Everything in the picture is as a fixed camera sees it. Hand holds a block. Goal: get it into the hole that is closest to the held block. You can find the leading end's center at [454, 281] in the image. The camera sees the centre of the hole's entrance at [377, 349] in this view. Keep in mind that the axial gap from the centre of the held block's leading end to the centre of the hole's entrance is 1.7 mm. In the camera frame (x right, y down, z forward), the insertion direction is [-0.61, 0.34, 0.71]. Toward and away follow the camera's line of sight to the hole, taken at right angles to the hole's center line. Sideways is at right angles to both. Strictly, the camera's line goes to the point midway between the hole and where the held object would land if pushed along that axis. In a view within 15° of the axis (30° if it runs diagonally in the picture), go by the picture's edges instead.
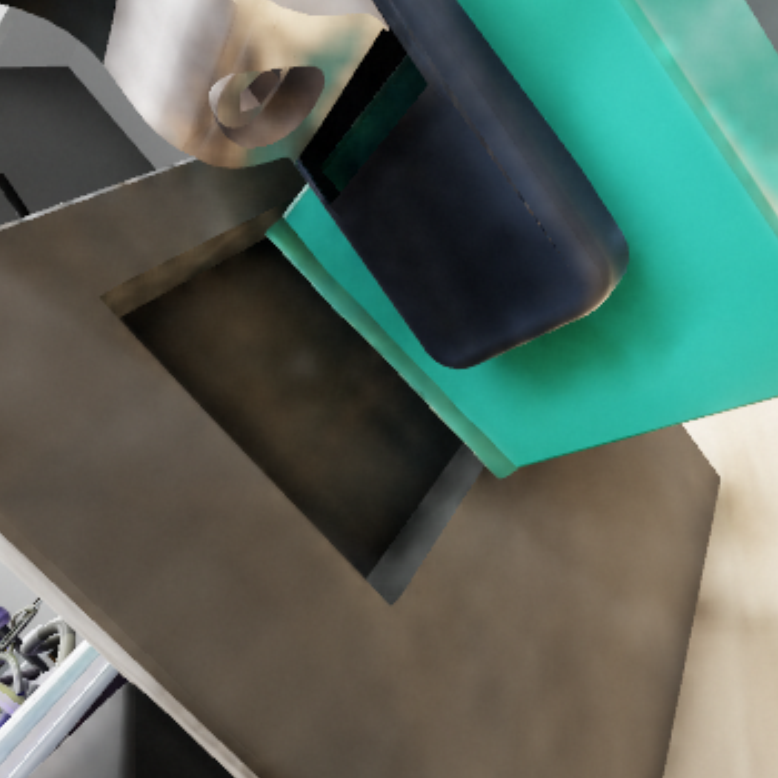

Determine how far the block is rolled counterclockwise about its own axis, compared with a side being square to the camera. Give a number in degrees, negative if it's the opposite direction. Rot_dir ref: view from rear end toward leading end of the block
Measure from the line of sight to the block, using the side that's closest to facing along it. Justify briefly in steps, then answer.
Across its leading end, its midline runs from [357, 170] to [540, 379]
Square to the camera, that would run from [373, 162] to [531, 394]
So it's rolled about 11° counterclockwise
=> +11

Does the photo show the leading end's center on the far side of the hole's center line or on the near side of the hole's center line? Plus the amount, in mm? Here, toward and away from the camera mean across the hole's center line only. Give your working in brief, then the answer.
Leading end at [454, 281], hole at [377, 349]
Gap along the axis ≈ 1.7 mm
Pushed straight in, it lands at [447, 286]
Its miss has a component of 93.0 px to the far side
Scale that way ≈ 4.7 px/mm
Offset = 93.0 / 4.7 = 19.8 mm
=> 19.8 mm to the far side

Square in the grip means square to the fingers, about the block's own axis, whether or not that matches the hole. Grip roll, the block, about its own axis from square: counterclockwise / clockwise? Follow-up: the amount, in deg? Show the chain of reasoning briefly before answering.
Across its leading end, its midline runs from [357, 170] to [540, 379]
Square in the fingers, that would run from [370, 163] to [533, 392]
So it's rolled about 9° counterclockwise
=> 9 degrees counterclockwise

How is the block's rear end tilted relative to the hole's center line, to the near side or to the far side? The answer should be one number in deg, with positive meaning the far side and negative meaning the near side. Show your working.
Leading end at [454, 281]
30 mm back along its center line: [615, 168]
If it were straight, that would be at [616, 166]
The difference has a component of 1.0 px to the near side
At about 3.21 px/mm, that's 1.0 / 3.21 = 0.3 mm
Its rear end leans asin(0.3 / 30) = 1° that way, so its leading end points to the far side
=> -1

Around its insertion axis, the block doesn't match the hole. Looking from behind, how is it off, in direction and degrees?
Counter-clockwise by 6°

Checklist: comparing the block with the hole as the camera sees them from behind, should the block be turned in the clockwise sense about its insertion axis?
Yes

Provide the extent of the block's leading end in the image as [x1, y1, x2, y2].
[259, 120, 576, 482]

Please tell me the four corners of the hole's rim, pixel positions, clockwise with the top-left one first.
[97, 295], [369, 159], [539, 380], [389, 613]

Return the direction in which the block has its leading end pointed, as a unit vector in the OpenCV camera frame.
[-0.61, 0.33, 0.72]

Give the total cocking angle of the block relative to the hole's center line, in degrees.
1
